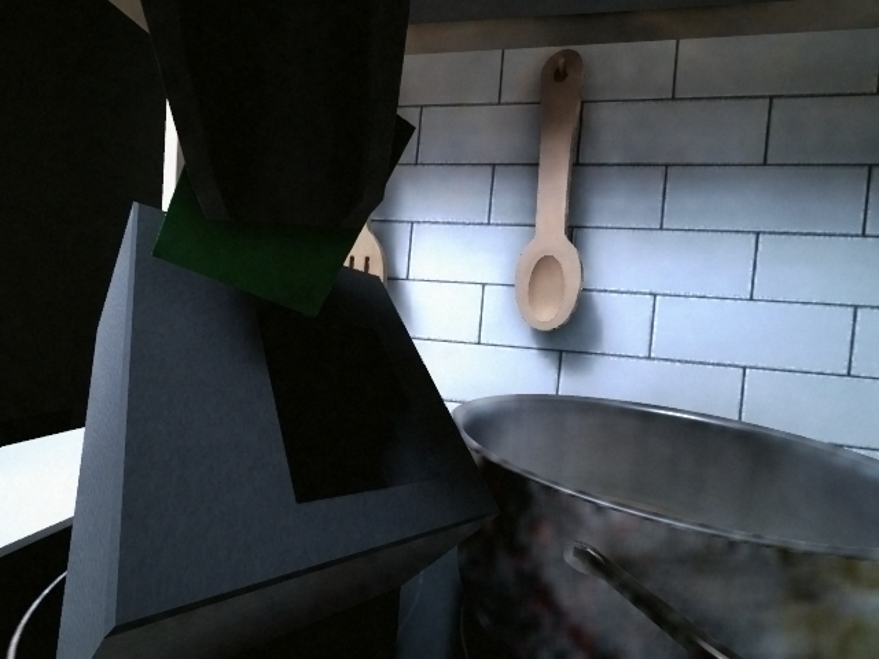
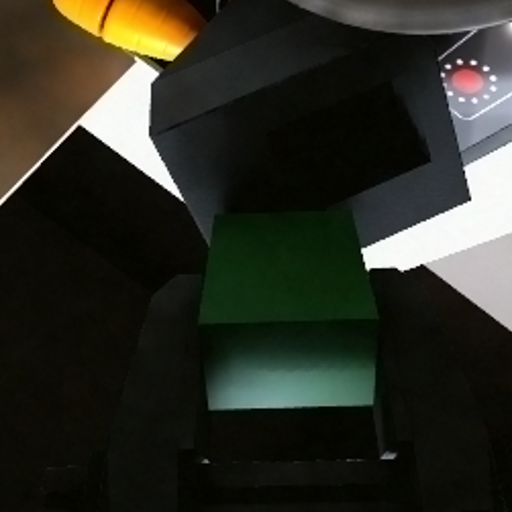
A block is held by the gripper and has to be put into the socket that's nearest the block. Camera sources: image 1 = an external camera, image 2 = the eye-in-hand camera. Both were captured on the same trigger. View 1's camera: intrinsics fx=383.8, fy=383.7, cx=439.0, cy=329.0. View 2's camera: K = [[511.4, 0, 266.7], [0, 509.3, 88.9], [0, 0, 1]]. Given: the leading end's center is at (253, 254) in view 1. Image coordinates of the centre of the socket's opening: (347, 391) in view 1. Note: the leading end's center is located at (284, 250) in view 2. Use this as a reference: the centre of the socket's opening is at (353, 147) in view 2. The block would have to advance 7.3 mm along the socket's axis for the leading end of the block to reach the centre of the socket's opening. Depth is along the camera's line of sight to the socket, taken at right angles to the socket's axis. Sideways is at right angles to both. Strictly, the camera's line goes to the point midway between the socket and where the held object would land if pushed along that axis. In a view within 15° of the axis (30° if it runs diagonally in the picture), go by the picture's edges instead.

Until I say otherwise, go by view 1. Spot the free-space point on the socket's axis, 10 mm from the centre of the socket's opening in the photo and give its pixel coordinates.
(372, 360)
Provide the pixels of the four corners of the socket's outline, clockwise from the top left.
(255, 308), (376, 330), (443, 478), (296, 503)
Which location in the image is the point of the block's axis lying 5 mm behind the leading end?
(263, 233)
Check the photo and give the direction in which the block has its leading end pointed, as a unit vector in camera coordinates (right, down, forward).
[-0.52, 0.80, 0.29]
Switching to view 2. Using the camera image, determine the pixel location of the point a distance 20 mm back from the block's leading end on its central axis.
(286, 305)
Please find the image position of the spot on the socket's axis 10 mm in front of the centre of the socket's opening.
(366, 165)
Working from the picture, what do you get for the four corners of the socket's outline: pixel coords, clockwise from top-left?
(266, 133), (407, 72), (432, 161), (302, 218)
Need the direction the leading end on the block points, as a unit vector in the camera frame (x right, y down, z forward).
[0.00, -0.39, 0.92]
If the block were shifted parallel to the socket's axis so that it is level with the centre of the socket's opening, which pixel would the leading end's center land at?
(278, 234)
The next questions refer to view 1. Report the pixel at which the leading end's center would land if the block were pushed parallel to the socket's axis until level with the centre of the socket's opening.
(241, 280)
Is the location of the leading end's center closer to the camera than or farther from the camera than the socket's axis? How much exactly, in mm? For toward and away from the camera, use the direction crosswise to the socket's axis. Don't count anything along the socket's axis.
16.2 mm farther
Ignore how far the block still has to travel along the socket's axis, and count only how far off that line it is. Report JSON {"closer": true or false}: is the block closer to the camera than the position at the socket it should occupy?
{"closer": false}
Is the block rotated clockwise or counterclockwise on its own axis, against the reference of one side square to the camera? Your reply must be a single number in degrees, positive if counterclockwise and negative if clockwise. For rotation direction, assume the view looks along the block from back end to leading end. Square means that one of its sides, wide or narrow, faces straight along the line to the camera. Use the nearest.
1
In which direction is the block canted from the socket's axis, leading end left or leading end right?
Right
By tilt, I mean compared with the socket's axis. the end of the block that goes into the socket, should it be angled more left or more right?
left
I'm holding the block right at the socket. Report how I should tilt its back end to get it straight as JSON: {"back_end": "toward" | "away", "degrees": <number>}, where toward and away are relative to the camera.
{"back_end": "toward", "degrees": 11}
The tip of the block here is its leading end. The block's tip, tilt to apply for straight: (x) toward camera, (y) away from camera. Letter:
y
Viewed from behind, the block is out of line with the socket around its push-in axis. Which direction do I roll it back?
Counterclockwise
